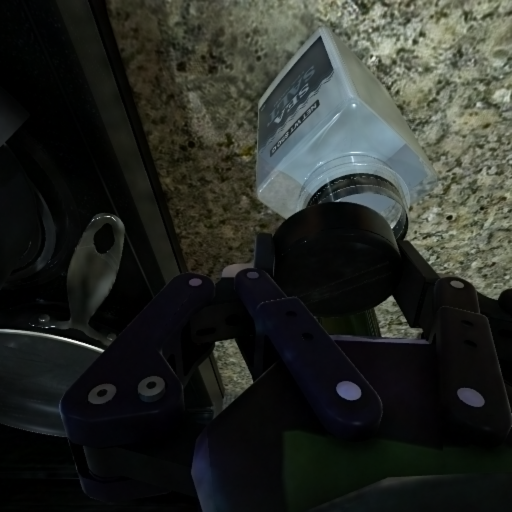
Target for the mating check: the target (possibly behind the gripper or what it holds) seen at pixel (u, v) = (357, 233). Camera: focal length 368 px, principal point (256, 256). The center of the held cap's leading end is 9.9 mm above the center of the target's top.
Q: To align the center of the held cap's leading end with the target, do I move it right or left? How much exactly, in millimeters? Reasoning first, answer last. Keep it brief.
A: Leading end at (330, 248), target at (357, 233)
Gap along the axis ≈ 9.9 mm
Pushed straight on, it lands at (327, 234)
Its miss has a component of 29.1 px left
Scale that way ≈ 2.19 px/mm
Offset = 29.1 / 2.19 = 13.3 mm
Answer: Right, 13.3 mm

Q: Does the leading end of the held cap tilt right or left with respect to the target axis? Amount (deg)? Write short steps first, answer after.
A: Leading end at (330, 248)
10 mm back along its center line: (332, 265)
If it were straight, that would be at (333, 264)
The difference has a component of 0.4 px left
At about 2.35 px/mm, that's 0.4 / 2.35 = 0.2 mm
Its back end leans asin(0.2 / 10) = 1° that way, so its leading end points right
Answer: Right, 1°

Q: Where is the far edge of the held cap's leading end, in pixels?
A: (340, 285)

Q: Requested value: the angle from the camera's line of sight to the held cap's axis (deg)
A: 46°

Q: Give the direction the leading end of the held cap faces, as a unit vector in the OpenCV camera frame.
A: [0.03, -0.72, 0.69]

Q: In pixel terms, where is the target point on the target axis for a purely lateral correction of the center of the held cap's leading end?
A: (361, 248)
